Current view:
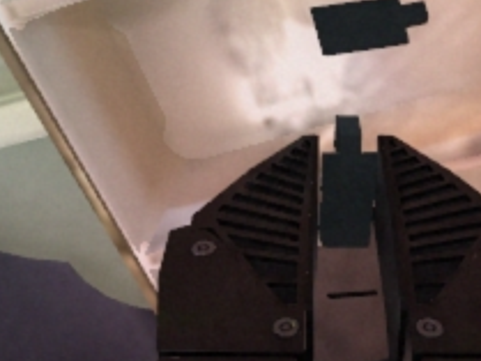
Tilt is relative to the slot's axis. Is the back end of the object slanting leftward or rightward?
It slants rightward.
